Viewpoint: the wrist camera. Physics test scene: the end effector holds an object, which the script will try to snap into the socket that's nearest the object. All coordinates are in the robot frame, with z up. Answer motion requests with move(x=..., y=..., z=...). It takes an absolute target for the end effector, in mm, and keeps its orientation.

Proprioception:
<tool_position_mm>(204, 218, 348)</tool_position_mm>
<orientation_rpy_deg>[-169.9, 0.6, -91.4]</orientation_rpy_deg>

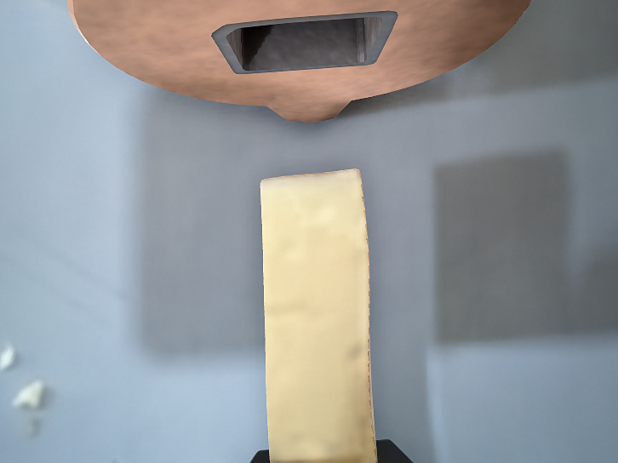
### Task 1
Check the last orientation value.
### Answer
[-169.9, 0.6, -91.4]
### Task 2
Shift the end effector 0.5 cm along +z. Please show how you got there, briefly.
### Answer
Now at (204, 218, 348)
Move by (0, 0, 5)
x: 204 + 0 = 204
y: 218 + 0 = 218
z: 348 + 5 = 353
Answer: move(x=204, y=218, z=353)
